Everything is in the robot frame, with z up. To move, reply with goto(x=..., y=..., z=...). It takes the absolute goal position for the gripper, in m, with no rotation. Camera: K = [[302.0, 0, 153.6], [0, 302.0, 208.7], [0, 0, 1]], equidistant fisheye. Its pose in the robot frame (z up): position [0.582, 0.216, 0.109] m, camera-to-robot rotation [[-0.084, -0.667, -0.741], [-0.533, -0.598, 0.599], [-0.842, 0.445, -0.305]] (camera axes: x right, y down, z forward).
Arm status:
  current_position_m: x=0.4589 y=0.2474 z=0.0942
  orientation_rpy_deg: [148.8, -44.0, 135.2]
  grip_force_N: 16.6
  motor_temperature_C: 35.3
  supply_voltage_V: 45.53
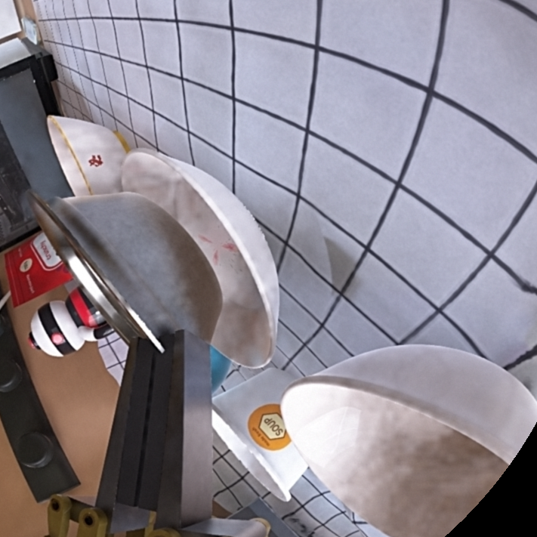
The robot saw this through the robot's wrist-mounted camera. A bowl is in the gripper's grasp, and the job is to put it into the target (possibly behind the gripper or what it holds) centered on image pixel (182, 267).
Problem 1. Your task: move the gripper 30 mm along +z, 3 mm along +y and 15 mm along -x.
goto(x=0.4439, y=0.2504, z=0.1242)
